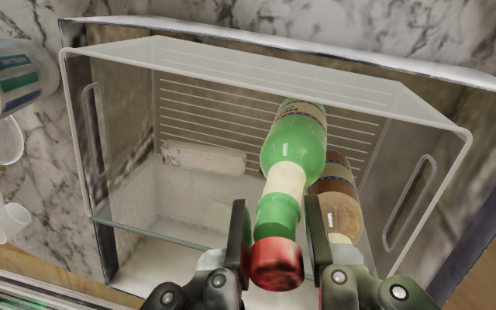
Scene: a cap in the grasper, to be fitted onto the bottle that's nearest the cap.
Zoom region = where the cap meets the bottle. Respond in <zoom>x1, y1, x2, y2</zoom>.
<zoom>230, 190, 340, 300</zoom>
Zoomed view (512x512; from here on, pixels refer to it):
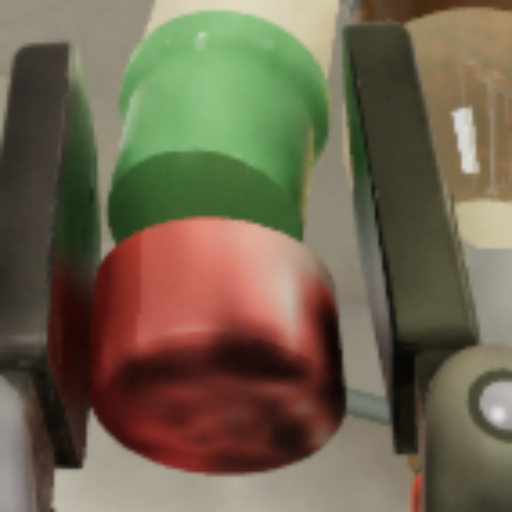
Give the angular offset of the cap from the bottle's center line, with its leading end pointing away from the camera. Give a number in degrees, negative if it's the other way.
-9
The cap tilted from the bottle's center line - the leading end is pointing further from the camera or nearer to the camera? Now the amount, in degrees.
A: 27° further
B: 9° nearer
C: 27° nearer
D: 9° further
B
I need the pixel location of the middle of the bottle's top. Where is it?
(202, 226)
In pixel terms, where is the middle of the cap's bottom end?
(214, 293)
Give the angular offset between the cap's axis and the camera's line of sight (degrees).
56°
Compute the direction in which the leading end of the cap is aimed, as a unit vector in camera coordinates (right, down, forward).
[0.09, -0.60, 0.80]
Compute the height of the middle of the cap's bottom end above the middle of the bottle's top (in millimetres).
8.6 mm
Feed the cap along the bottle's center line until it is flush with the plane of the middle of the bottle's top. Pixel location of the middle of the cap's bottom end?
(223, 232)
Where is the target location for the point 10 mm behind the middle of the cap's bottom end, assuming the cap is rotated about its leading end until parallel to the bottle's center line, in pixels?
(202, 372)
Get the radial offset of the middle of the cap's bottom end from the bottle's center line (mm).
2.3 mm
